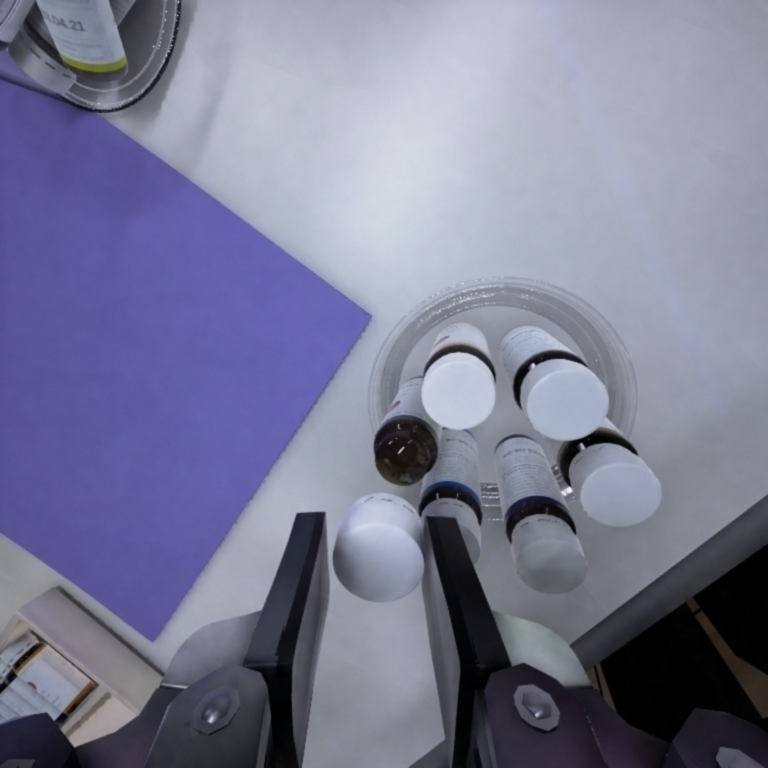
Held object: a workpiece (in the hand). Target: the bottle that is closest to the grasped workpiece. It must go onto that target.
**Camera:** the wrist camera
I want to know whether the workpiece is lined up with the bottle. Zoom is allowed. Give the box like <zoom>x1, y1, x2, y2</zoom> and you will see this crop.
<zoom>300, 390, 490, 580</zoom>
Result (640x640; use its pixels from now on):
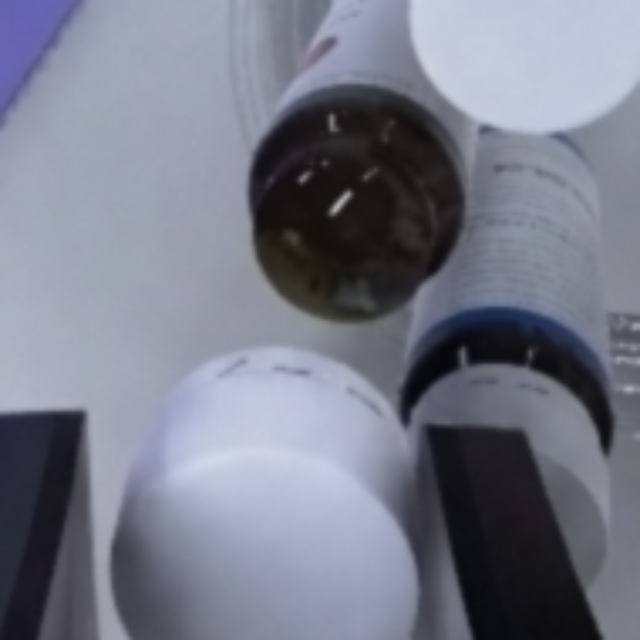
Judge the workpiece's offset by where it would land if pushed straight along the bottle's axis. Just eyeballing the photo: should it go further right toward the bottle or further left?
It should go further left.
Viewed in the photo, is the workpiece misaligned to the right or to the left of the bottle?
Right
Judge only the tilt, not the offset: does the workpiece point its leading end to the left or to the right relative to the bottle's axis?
Left
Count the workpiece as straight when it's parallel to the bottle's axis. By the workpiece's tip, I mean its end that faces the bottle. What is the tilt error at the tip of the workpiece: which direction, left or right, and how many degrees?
Left, 7°
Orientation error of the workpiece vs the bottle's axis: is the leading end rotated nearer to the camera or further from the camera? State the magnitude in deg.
Further, 5°
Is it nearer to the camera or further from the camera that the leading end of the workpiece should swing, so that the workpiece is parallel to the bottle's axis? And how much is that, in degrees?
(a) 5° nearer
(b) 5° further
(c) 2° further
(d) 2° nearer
a
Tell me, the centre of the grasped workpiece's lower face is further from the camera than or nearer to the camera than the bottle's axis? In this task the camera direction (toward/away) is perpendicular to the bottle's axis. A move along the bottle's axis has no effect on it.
Further
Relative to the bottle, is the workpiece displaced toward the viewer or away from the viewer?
Away from the viewer
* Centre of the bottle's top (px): [340, 244]
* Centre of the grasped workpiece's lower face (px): [278, 464]
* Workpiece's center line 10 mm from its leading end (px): [267, 553]
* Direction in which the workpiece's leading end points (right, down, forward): [0.07, -0.25, 0.97]
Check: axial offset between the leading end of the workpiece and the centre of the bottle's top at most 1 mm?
No
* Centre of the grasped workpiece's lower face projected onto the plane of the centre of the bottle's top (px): [342, 261]
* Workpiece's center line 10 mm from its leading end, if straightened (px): [248, 557]
